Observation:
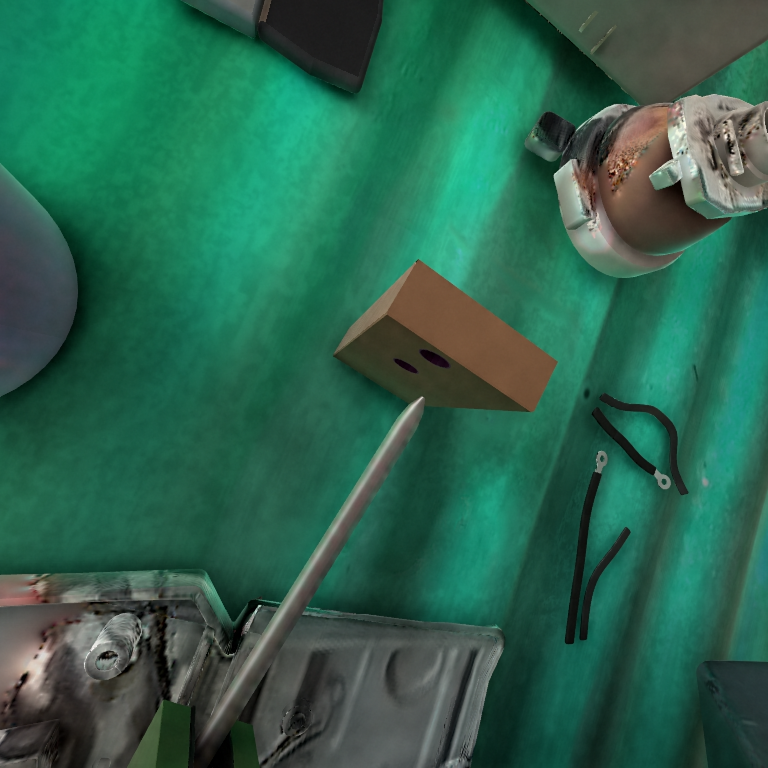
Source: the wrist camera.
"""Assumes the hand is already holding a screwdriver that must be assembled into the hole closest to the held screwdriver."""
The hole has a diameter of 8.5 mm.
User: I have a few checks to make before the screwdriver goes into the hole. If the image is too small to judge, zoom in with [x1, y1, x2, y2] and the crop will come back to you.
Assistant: [320, 290, 520, 490]
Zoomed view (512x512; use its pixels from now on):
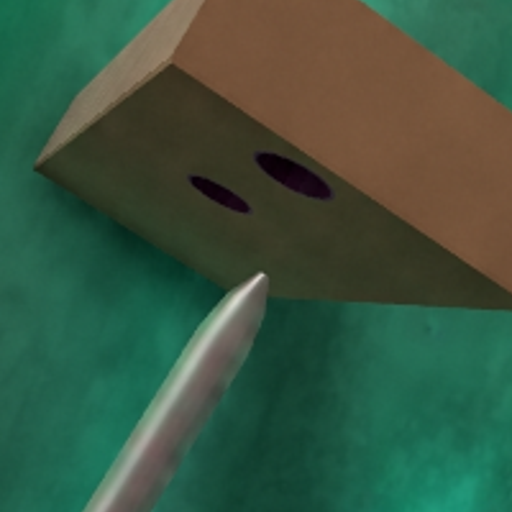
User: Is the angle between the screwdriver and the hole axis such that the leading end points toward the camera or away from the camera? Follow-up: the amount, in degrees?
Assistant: toward, 5°
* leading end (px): (264, 274)
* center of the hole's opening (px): (293, 176)
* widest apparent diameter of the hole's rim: 84 px
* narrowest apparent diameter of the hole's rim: 25 px
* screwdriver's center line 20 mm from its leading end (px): (158, 443)
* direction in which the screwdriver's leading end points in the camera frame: [0.54, -0.84, 0.08]
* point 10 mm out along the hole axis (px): (247, 259)
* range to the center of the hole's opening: 9.7 cm
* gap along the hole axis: 10.4 mm
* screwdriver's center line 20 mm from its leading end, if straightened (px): (168, 451)
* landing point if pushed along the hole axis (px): (311, 188)
